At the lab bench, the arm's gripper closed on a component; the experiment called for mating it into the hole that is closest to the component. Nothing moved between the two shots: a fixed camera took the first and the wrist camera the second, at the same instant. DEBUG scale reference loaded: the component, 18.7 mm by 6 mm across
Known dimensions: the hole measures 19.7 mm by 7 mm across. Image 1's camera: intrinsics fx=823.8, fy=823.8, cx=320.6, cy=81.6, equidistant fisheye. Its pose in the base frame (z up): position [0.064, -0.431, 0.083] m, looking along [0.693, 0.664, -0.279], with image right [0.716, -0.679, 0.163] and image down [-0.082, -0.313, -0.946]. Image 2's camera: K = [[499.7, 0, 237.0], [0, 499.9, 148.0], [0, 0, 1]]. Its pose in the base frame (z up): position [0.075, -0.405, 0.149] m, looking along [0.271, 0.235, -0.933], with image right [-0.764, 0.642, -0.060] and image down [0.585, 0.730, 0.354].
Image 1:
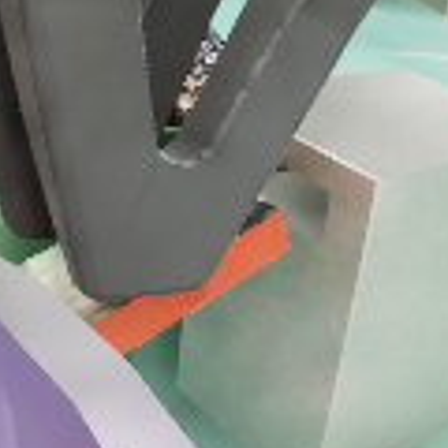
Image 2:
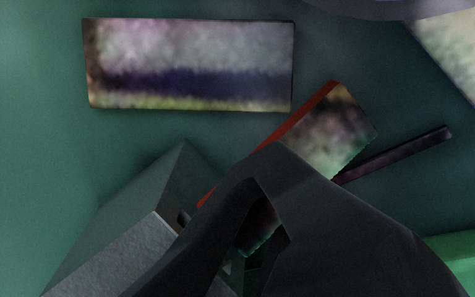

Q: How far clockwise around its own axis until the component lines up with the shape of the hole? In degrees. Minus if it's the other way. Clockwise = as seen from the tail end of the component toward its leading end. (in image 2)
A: 10
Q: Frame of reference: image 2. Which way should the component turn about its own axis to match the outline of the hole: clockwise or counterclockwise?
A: Clockwise
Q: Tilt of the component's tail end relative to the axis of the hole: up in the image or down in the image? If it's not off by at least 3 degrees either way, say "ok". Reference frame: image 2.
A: Up
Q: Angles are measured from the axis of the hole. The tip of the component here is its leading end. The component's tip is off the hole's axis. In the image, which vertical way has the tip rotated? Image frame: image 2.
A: Down
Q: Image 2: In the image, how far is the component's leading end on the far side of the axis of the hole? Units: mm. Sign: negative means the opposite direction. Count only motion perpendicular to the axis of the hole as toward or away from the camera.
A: 3.3
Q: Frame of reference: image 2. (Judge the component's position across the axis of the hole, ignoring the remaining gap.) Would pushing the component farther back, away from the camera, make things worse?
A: Yes
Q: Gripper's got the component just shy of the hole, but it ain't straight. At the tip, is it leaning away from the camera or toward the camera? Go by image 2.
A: Toward
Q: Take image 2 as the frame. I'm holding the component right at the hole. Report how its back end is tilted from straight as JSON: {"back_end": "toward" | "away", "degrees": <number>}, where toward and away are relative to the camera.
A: {"back_end": "away", "degrees": 17}
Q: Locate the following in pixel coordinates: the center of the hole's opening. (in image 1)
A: (271, 186)
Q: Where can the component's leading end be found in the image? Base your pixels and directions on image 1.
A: (239, 207)
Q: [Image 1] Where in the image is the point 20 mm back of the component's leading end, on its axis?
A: (103, 286)
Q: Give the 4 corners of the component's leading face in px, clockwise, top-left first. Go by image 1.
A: (191, 169), (281, 205), (293, 249), (203, 208)
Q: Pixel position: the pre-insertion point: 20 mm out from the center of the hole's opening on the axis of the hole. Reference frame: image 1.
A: (132, 216)
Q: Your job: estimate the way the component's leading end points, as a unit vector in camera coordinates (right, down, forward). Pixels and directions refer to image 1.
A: [0.72, -0.38, 0.58]
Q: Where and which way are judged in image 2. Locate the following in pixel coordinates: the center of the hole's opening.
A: (205, 241)
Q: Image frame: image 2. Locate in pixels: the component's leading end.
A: (220, 232)
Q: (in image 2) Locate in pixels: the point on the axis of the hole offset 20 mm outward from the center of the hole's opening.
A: (268, 196)
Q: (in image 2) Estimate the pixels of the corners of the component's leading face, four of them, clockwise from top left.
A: (194, 204), (239, 248), (246, 259), (199, 214)
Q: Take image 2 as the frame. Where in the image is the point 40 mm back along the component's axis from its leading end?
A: (335, 124)
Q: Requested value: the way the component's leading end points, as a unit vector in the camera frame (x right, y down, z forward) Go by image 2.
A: [-0.73, 0.68, -0.03]
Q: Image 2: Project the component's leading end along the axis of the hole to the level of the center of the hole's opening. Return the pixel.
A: (210, 239)
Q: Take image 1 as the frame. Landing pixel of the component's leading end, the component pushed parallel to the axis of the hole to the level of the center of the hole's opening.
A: (260, 202)
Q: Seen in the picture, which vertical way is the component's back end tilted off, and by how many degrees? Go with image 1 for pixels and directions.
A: Down, 16°
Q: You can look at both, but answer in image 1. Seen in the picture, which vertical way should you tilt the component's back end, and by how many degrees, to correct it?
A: Up, 16°
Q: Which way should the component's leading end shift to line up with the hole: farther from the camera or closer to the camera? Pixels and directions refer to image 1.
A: Closer
